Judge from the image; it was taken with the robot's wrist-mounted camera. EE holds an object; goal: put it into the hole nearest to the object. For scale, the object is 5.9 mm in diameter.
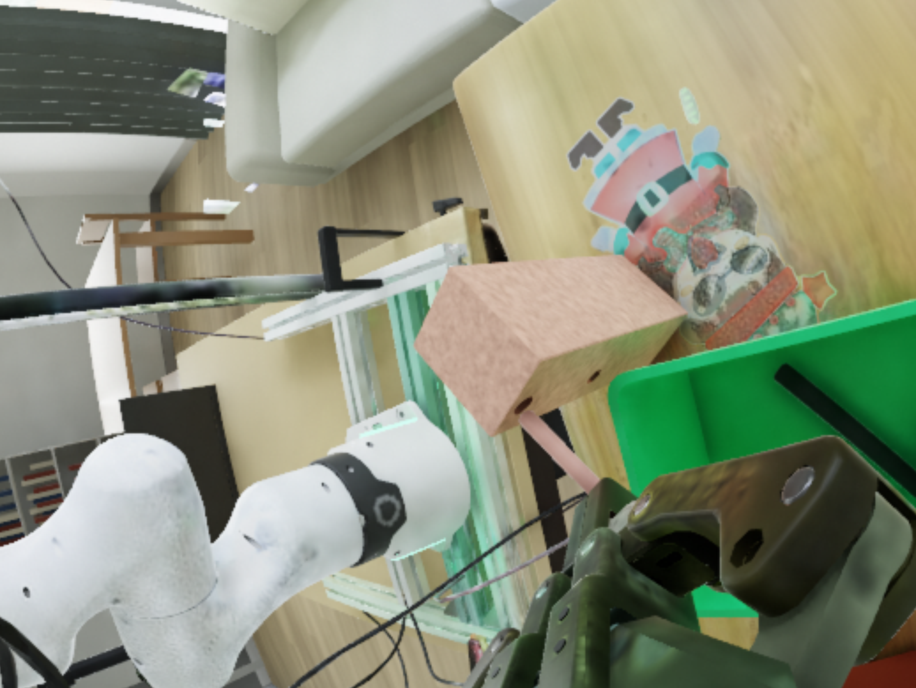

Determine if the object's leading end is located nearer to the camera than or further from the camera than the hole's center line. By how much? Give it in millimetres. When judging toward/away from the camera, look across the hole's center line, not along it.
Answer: 1.8 mm nearer
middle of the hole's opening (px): (523, 405)
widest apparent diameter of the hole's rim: 25 px
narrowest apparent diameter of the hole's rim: 8 px
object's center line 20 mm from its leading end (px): (565, 457)
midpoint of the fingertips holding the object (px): (616, 509)
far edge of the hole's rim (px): (525, 408)
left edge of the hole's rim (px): (514, 414)
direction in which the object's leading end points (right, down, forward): [-0.68, -0.65, 0.35]
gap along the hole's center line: 2.6 mm
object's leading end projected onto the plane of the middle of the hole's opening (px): (518, 408)
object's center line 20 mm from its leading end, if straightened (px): (564, 458)
